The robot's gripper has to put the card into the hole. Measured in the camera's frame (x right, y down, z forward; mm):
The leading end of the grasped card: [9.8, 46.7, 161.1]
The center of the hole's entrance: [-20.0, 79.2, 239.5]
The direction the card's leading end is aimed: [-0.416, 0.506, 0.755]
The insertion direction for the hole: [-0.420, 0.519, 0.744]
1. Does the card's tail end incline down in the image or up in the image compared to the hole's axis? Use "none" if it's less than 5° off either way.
none
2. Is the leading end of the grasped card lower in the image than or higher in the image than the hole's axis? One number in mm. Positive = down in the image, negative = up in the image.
18.3
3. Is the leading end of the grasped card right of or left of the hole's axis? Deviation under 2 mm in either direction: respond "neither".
left
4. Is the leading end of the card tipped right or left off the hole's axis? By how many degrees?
0°
